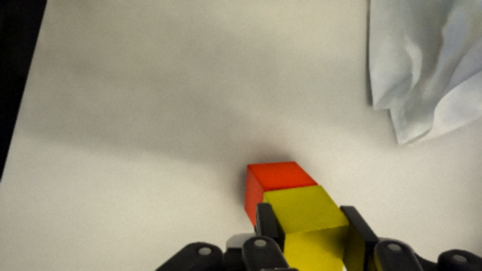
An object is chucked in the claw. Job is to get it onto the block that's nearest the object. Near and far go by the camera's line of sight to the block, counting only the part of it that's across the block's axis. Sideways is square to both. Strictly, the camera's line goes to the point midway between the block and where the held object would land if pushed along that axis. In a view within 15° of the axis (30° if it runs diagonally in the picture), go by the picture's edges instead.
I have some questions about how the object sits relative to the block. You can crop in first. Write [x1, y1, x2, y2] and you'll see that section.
[230, 130, 370, 270]
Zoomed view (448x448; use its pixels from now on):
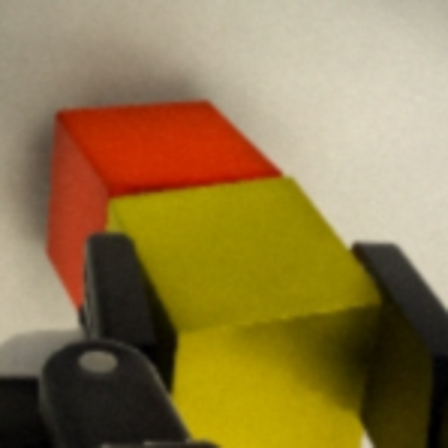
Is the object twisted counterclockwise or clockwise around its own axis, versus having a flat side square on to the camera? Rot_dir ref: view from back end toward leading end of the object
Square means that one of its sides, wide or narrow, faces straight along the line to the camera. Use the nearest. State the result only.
clockwise
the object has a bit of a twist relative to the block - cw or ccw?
ccw
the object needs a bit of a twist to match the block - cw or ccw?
cw
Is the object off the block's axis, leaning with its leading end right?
yes
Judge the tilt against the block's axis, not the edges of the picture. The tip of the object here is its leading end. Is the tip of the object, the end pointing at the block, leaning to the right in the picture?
Yes
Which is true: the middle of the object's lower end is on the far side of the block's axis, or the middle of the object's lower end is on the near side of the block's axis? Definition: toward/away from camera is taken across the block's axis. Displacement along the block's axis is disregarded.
near side
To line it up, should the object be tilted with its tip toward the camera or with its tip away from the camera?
Tilt it 3° with its tip away from the camera.
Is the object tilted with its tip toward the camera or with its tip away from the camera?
It's tilted 3° with its tip toward the camera.
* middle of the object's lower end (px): [193, 266]
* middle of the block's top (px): [192, 264]
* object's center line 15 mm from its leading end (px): [230, 331]
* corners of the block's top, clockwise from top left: [111, 189], [288, 172], [266, 332], [97, 355]
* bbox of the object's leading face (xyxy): [98, 173, 292, 355]
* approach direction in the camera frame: [-0.28, -0.33, 0.90]
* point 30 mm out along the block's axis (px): [282, 380]
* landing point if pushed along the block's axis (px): [183, 254]
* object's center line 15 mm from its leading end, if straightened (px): [235, 321]
